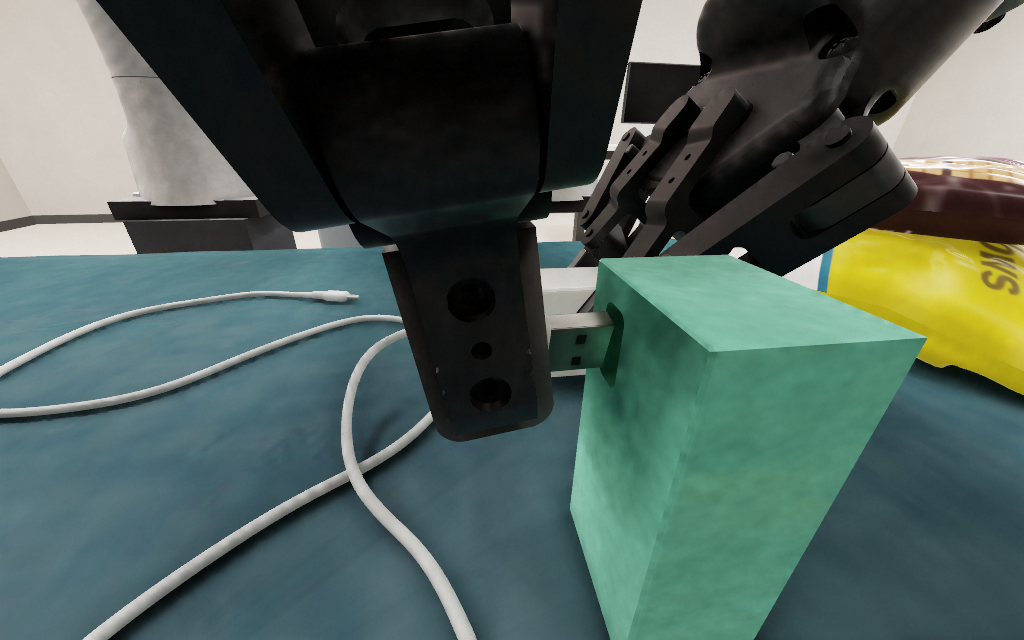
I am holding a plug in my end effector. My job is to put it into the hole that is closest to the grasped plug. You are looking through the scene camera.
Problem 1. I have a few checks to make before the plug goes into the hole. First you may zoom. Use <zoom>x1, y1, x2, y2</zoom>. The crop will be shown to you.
<zoom>480, 270, 650, 440</zoom>
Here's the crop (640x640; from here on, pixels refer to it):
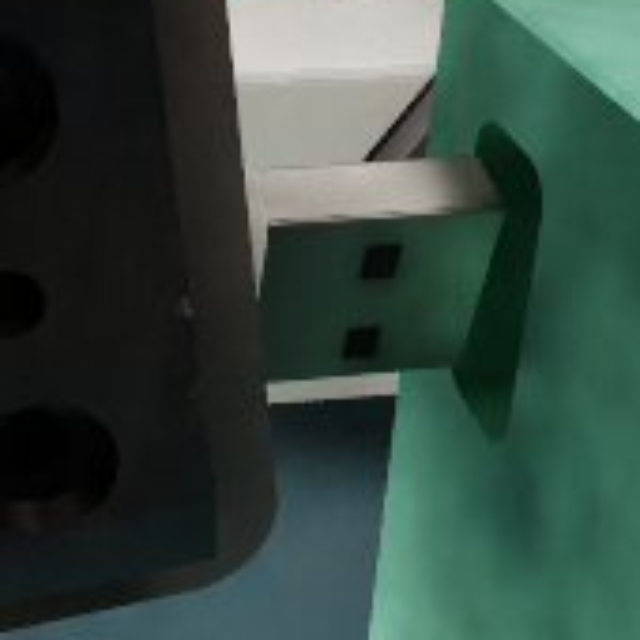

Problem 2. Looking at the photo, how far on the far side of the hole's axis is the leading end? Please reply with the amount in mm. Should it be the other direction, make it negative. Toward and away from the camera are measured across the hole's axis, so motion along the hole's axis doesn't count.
2.6

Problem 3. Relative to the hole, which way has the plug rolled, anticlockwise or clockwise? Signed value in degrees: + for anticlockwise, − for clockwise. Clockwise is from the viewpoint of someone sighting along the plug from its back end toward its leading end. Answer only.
-15.4

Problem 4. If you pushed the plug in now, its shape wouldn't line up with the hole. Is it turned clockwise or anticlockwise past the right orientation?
It's turned clockwise past it.

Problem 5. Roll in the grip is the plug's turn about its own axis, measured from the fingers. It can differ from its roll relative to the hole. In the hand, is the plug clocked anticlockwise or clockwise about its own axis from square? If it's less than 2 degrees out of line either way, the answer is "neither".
Clockwise

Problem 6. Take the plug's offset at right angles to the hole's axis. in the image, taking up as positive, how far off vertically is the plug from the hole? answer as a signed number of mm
+1.1 mm

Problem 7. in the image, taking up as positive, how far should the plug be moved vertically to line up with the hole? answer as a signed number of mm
-1.1 mm
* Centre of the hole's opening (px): [491, 283]
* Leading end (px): [465, 264]
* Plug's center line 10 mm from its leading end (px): [284, 278]
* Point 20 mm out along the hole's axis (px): [106, 307]
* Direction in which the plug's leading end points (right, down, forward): [0.99, -0.07, 0.14]

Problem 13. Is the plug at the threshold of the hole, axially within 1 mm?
Yes
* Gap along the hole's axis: 0.3 mm
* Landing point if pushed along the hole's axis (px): [470, 263]
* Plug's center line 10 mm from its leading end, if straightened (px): [283, 274]
